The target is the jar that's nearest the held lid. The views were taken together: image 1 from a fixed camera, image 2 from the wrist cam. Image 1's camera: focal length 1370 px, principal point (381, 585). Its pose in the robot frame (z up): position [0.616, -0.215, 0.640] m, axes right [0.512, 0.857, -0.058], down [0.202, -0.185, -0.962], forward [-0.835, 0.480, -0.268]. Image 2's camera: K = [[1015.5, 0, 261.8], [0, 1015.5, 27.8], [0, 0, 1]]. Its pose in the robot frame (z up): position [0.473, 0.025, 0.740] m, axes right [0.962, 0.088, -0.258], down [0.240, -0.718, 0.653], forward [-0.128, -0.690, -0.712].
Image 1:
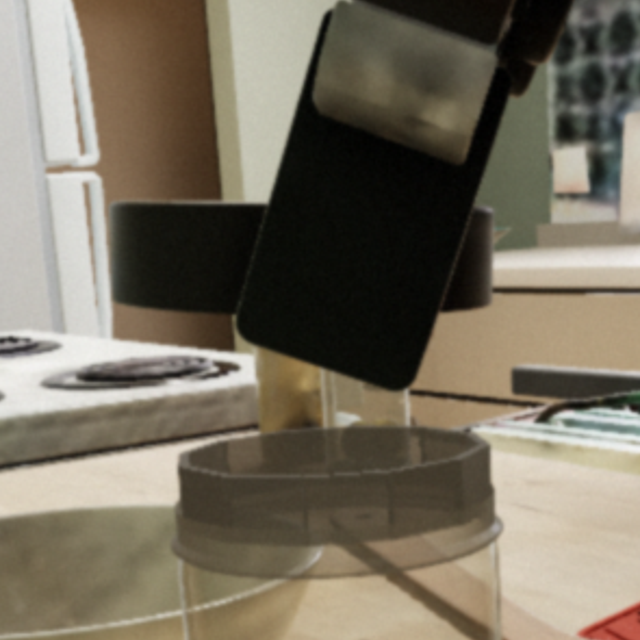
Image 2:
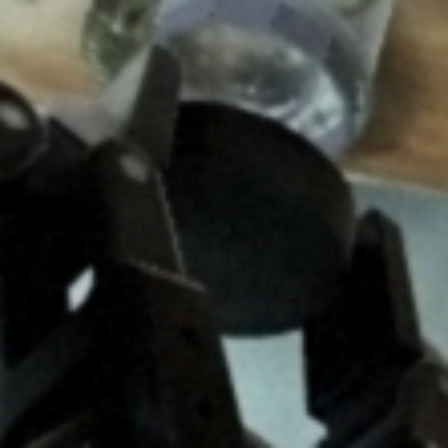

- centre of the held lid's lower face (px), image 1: (303, 301)
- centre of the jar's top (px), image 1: (332, 447)
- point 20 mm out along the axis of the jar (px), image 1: (322, 302)
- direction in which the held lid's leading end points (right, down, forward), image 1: [-0.01, 0.96, 0.27]
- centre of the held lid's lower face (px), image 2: (222, 200)
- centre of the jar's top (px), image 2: (242, 104)
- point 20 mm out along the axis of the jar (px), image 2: (213, 181)
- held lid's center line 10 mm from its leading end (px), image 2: (208, 242)
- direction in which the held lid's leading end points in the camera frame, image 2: [0.21, -0.62, 0.75]
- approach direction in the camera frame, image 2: [0.26, -0.65, 0.71]
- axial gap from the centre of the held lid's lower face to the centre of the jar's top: 21 mm
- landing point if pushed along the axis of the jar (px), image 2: (251, 120)
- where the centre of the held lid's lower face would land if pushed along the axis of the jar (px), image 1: (314, 452)

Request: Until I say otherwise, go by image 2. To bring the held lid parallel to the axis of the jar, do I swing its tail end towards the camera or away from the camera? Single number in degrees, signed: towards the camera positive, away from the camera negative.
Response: -4

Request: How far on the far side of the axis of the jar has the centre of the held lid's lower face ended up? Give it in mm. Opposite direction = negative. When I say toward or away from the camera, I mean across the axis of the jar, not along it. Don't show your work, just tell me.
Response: 4

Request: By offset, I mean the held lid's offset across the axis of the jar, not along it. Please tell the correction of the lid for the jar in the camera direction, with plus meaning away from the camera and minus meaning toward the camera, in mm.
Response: -4 mm

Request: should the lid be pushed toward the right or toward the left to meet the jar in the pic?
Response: toward the left

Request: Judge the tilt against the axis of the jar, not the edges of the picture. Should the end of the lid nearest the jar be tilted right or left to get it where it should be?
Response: right

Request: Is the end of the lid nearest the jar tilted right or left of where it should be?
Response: left

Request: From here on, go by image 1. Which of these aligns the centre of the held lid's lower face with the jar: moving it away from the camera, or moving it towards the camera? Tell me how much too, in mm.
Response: away, 4 mm

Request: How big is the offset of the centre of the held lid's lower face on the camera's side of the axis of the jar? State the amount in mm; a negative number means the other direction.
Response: 4
